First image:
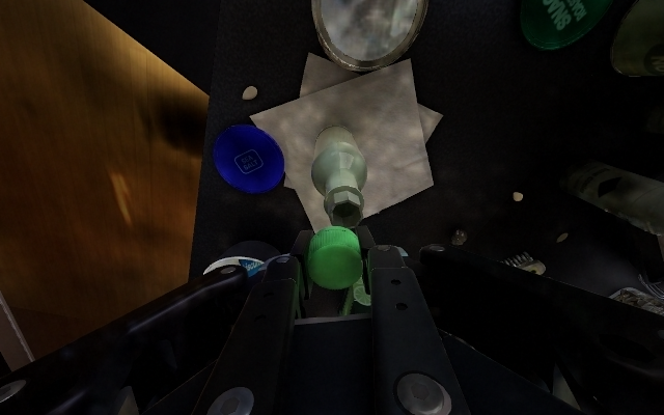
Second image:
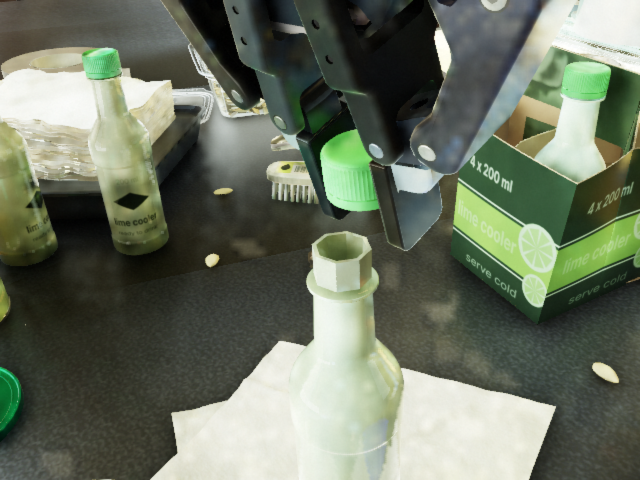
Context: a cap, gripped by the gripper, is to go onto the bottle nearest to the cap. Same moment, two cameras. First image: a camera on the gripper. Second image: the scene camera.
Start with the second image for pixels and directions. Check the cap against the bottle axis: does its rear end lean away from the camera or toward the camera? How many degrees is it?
4.8° toward
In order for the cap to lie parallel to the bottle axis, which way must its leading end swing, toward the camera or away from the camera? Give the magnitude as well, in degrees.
4.8° toward
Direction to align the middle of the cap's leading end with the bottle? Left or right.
Left
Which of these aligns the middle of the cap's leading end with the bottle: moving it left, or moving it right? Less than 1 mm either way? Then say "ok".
Left
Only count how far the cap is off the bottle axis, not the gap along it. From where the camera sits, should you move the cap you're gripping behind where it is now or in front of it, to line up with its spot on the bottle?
Behind
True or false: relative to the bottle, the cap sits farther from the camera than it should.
False
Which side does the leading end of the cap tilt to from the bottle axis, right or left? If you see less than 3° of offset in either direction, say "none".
Right
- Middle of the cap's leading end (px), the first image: (334, 248)
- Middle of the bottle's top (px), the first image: (345, 215)
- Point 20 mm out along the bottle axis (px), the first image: (348, 236)
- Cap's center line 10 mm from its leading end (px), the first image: (335, 260)
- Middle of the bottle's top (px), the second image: (341, 246)
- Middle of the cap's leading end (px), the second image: (365, 188)
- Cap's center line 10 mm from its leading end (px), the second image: (362, 162)
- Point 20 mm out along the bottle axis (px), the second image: (340, 196)
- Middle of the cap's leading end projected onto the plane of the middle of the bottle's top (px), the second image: (365, 249)
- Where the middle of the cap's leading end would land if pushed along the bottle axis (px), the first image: (333, 223)
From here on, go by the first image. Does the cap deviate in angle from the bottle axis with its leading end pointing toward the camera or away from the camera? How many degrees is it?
7.3° away
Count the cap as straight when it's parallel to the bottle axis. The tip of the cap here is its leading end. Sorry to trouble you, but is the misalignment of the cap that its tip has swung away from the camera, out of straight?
Yes
